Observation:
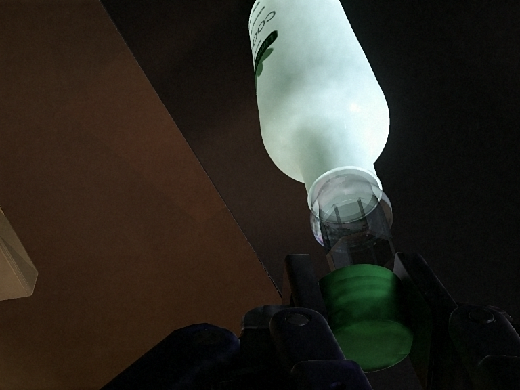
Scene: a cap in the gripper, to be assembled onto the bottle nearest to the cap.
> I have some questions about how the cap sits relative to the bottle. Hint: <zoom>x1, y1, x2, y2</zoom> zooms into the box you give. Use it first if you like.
<zoom>240, 180, 440, 380</zoom>
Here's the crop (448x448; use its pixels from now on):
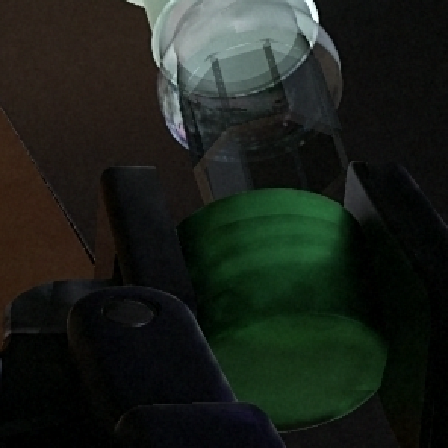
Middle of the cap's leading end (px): (259, 252)
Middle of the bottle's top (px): (273, 170)
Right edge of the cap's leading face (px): (365, 231)
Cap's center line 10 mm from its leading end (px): (272, 322)
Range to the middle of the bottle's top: 18.1 cm
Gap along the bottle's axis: 15 mm
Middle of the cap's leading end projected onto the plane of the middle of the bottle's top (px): (237, 164)
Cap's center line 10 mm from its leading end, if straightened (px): (275, 318)

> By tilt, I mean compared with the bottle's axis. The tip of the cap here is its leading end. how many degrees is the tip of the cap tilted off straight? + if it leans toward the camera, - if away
+3°

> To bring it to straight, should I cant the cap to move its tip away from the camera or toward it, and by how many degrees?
Tip away from the camera, 3°

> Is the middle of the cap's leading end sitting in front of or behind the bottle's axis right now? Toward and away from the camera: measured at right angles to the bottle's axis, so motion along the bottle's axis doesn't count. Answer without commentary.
In front

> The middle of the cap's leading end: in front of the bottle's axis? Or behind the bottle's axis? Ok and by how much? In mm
In front, 3 mm

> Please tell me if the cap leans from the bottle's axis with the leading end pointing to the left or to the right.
Right

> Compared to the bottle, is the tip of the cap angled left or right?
Right.

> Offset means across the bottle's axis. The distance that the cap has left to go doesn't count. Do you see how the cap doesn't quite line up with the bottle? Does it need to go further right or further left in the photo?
It needs to go further right.

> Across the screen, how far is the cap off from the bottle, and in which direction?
4 mm to the left
